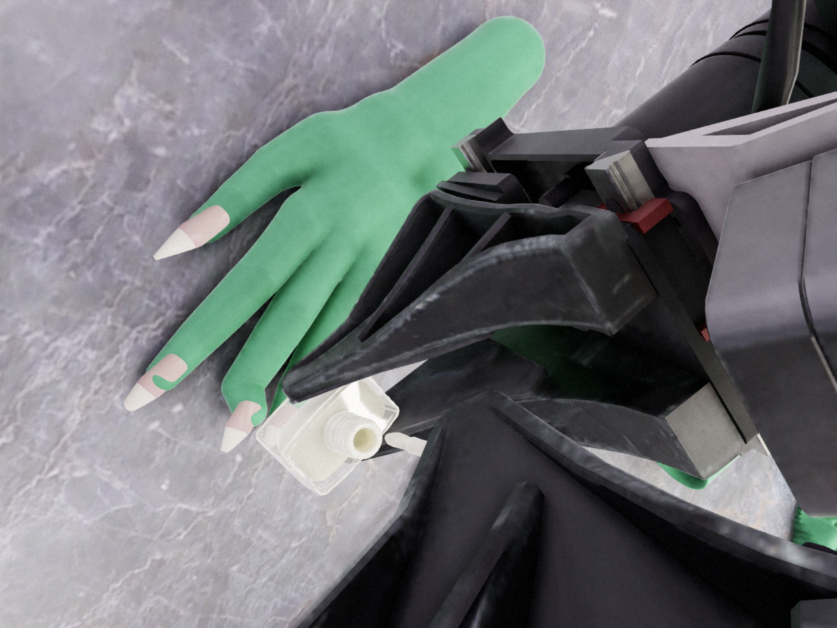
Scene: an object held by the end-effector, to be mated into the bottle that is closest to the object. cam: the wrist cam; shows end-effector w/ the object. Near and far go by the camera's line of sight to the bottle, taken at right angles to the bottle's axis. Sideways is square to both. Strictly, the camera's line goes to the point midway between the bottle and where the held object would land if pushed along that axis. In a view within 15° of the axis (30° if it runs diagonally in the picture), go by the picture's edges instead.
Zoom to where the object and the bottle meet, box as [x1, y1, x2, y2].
[260, 310, 460, 510]
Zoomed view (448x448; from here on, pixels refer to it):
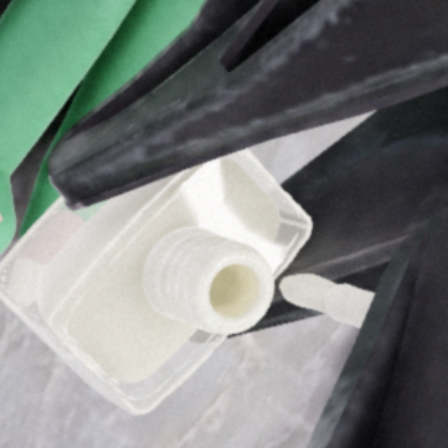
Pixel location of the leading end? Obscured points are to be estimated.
[289, 284]
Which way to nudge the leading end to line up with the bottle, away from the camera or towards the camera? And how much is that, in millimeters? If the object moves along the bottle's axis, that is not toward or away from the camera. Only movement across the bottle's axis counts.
away, 8.6 mm
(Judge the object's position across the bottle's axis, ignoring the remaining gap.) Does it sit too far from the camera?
No.
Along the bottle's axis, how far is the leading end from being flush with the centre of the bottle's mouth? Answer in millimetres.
26.8 mm
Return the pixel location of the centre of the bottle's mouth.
[235, 291]
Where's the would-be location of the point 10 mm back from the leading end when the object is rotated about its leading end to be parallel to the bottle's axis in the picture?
[337, 298]
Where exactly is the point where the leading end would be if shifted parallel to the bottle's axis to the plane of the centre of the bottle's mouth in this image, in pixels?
[182, 251]
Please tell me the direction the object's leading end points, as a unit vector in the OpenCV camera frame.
[-0.53, -0.02, 0.85]
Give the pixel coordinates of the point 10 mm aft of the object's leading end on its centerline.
[338, 300]
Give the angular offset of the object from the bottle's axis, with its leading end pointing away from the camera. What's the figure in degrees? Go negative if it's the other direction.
-1
